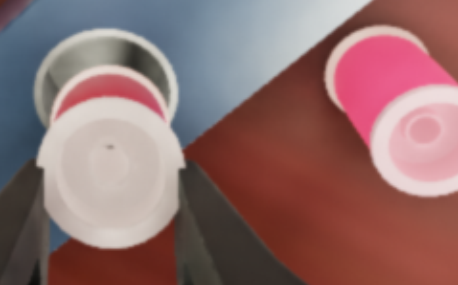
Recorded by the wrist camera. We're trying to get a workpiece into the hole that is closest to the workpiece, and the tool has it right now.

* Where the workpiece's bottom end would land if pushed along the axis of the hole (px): (109, 108)
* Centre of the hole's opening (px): (105, 95)
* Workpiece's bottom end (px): (110, 123)
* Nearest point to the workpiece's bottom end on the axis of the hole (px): (105, 110)
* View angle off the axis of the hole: 30°
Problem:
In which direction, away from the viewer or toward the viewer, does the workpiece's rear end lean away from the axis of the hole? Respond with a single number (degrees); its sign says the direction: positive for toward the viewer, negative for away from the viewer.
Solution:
17
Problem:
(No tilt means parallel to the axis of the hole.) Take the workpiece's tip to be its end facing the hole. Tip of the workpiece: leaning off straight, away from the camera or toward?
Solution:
Away
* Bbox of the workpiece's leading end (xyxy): [50, 64, 169, 183]
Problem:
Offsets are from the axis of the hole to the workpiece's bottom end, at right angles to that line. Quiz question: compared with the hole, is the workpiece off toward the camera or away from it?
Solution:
Away from it
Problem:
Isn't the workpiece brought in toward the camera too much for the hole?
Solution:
No
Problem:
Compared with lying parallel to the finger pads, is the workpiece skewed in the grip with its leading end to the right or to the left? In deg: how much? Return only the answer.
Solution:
1° left
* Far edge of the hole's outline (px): (107, 151)
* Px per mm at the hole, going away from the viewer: 4.5
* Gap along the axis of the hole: 5.6 mm
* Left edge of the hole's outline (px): (41, 96)
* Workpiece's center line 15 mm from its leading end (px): (110, 148)
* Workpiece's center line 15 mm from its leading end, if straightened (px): (111, 172)
